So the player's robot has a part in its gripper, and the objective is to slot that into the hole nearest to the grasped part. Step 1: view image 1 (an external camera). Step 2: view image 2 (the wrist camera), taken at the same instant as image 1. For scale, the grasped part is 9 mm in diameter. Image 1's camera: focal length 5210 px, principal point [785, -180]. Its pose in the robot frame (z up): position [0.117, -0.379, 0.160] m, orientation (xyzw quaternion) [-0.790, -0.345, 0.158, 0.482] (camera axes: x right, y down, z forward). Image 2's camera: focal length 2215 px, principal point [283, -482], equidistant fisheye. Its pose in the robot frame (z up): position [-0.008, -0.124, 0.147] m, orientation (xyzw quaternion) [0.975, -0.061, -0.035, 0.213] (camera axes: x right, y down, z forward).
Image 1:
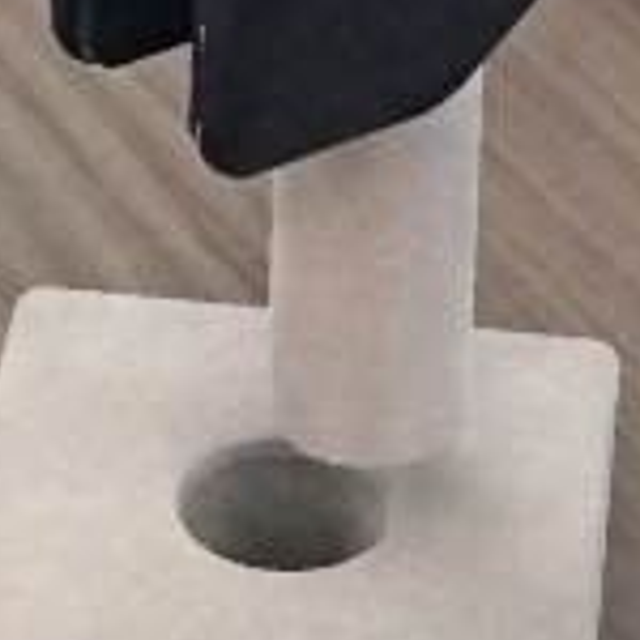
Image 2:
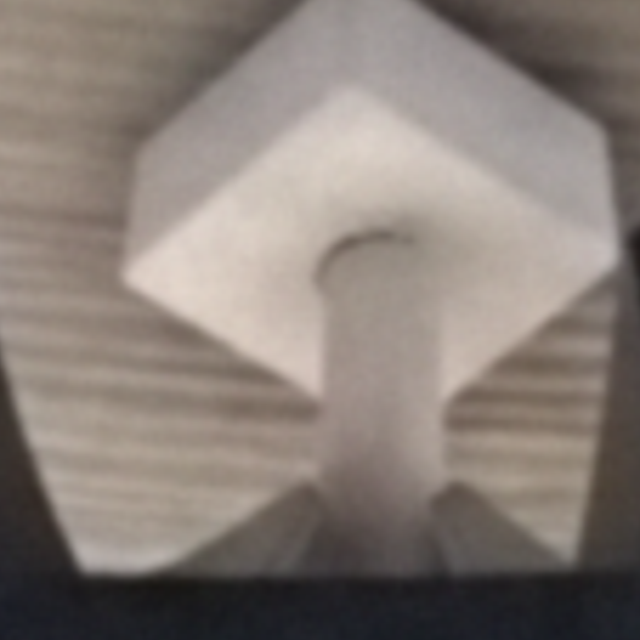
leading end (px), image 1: [368, 411]
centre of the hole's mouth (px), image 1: [286, 498]
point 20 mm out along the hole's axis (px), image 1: [303, 125]
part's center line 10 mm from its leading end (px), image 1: [374, 229]
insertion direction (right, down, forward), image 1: [-0.08, 0.87, 0.49]
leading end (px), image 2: [382, 275]
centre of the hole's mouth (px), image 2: [376, 279]
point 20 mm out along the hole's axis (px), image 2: [373, 464]
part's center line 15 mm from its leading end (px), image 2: [381, 418]
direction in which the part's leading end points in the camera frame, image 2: [0.04, -0.44, 0.90]
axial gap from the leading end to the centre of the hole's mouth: 3.5 mm
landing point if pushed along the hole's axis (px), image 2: [382, 244]
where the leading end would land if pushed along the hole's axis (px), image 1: [365, 475]
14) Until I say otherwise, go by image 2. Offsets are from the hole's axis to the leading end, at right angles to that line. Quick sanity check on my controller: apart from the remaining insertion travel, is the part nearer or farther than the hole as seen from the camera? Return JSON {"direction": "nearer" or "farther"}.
{"direction": "nearer"}
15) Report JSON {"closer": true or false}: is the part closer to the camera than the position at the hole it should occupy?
{"closer": true}
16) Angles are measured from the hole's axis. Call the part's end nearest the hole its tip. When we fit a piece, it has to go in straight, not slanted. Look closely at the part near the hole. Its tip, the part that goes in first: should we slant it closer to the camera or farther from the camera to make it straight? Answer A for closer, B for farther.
B
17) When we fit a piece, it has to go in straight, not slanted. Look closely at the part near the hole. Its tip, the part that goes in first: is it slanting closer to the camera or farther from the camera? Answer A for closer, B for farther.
A
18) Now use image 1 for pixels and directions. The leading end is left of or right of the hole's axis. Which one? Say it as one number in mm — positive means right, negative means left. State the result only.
3.5
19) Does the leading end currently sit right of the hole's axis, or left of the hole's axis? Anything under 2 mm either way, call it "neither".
right
